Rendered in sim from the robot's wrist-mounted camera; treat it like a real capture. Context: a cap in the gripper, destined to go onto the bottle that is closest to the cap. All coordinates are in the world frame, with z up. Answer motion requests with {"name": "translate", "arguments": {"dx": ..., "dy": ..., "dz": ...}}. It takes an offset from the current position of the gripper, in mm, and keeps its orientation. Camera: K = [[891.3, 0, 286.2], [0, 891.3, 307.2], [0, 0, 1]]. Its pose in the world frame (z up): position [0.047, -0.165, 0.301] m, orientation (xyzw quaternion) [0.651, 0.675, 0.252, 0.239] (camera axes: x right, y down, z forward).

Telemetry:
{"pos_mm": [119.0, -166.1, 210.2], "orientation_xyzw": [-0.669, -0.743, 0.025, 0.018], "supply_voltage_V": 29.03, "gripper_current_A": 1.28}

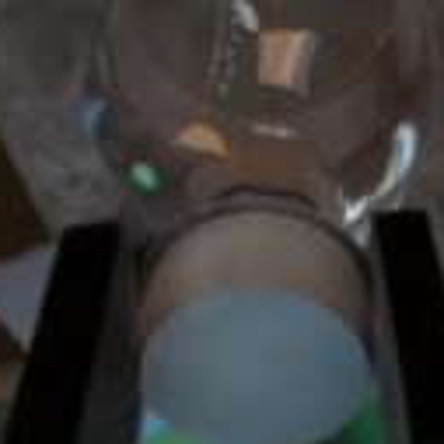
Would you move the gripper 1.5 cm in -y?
{"name": "translate", "arguments": {"dx": 0.0, "dy": -15.0, "dz": 0.0}}

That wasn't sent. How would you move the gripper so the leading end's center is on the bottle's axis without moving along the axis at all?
{"name": "translate", "arguments": {"dx": 3.2, "dy": -0.1, "dz": 0.0}}
